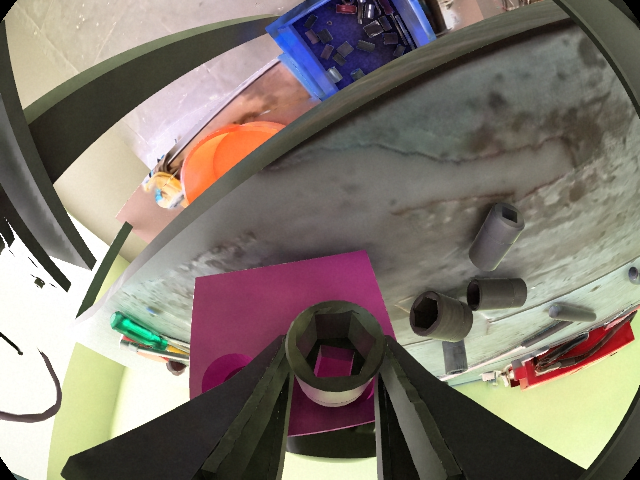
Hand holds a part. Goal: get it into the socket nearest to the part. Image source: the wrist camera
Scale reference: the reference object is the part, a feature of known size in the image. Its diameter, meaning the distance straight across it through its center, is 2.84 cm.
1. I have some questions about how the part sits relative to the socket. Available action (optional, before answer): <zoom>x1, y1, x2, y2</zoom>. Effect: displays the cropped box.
<zoom>250, 300, 400, 450</zoom>
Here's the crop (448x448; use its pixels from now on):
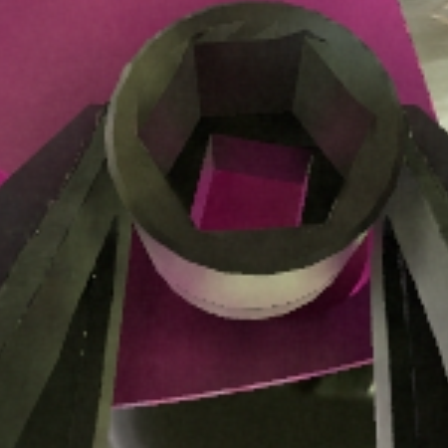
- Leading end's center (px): (249, 219)
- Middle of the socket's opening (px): (279, 214)
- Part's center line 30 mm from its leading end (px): (254, 152)
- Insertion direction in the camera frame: [0.05, 0.65, 0.76]
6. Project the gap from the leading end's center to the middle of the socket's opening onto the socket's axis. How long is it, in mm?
Hard to tell from nearly end-on: about 1 to 14 mm. A look from the side would help.
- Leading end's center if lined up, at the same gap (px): (280, 208)
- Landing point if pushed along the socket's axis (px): (249, 224)
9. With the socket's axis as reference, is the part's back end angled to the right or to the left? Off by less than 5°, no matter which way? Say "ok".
ok
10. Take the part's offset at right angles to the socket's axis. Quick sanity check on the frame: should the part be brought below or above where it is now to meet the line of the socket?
Above
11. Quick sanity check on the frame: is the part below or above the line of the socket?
Below
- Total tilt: 2°
